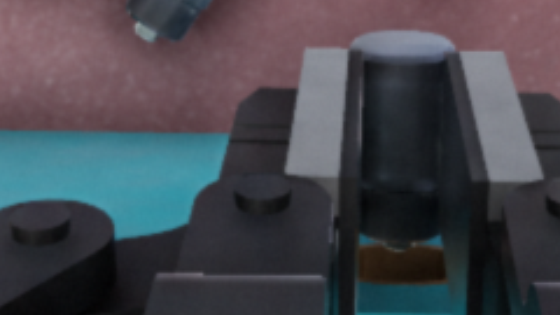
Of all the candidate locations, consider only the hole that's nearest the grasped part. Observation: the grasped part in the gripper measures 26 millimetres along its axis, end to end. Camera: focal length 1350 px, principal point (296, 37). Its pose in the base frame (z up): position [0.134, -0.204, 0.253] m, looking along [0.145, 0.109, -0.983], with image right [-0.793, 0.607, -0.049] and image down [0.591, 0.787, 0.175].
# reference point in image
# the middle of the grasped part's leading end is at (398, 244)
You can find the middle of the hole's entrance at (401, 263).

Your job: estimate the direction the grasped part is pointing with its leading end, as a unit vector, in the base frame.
[0.60, 0.78, -0.16]

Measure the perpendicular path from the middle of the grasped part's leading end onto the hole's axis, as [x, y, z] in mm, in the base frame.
[-0.3, 0.2, -0.3]

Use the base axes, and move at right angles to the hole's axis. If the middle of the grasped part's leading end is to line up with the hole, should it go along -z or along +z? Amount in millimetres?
0 mm

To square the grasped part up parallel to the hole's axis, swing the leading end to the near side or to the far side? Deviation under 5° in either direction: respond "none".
near side

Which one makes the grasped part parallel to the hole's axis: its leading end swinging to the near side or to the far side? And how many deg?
near side, 9°

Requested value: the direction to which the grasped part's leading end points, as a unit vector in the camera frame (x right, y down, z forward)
[0.01, 0.94, 0.33]

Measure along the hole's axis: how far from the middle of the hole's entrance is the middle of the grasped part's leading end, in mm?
3 mm

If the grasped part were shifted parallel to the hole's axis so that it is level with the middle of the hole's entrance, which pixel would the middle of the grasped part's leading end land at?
(398, 264)
